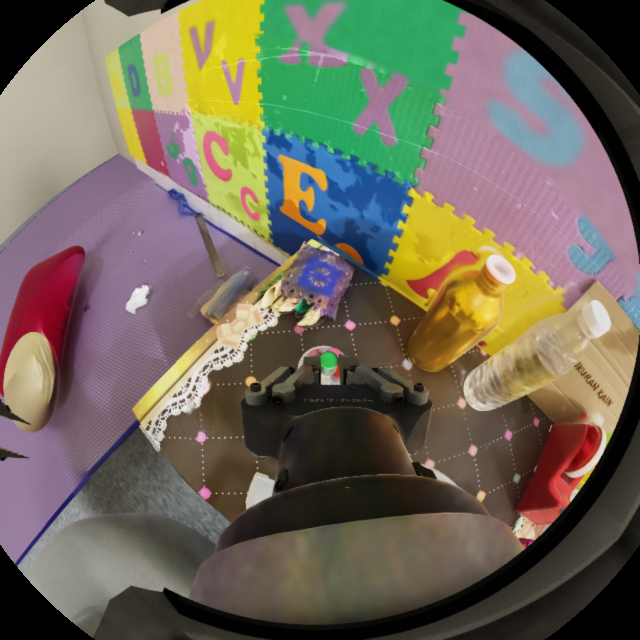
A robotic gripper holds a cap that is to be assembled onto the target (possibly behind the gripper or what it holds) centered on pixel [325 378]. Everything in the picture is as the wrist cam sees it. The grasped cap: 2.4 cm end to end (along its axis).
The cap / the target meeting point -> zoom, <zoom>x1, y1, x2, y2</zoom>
<zoom>270, 320, 370, 420</zoom>
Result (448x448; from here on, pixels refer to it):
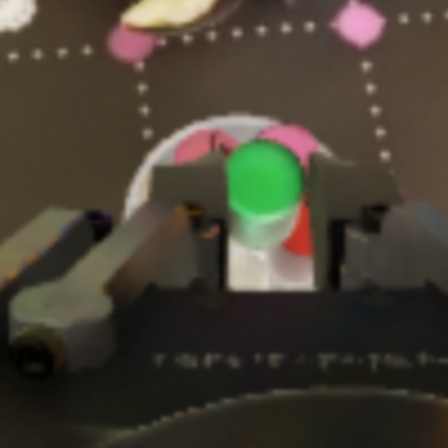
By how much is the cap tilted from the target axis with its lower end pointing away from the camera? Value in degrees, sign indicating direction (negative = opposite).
4
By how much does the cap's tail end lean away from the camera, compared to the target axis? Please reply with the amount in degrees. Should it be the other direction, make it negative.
-4
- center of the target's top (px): (246, 264)
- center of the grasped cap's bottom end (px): (258, 212)
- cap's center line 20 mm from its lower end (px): (262, 182)
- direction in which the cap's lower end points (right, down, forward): [-0.02, 0.44, 0.90]
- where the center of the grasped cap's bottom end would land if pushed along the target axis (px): (248, 256)
